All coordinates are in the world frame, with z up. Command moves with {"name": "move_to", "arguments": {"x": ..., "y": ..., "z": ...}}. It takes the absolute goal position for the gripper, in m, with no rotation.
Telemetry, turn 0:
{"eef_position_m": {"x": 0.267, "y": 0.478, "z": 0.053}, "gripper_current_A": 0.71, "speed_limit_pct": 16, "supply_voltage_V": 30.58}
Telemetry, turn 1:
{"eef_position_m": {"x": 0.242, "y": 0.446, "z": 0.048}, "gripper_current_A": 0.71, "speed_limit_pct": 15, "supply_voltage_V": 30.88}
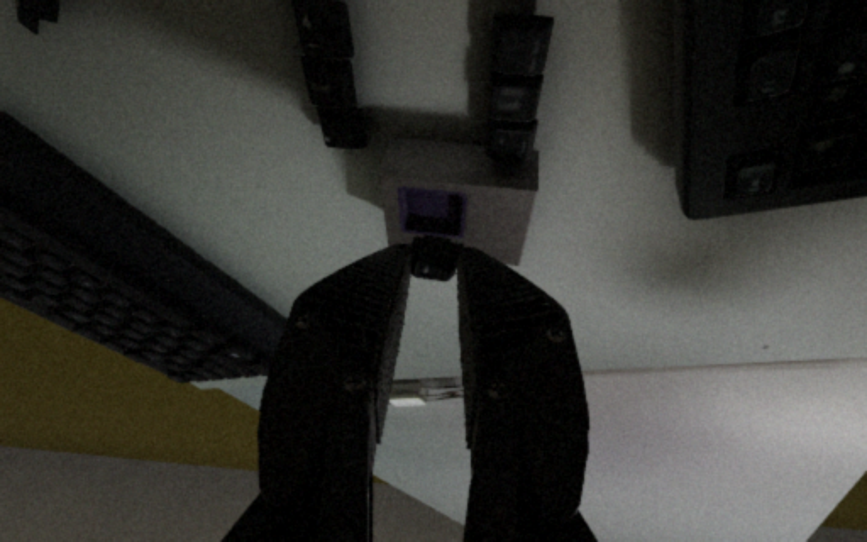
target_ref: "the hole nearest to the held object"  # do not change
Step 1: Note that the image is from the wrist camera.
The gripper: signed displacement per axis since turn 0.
{"x": -0.025, "y": -0.032, "z": -0.005}
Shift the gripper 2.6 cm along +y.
{"name": "move_to", "arguments": {"x": 0.242, "y": 0.472, "z": 0.048}}
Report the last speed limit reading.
15%
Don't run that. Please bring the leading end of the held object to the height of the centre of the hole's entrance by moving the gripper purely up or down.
{"name": "move_to", "arguments": {"x": 0.242, "y": 0.446, "z": 0.026}}
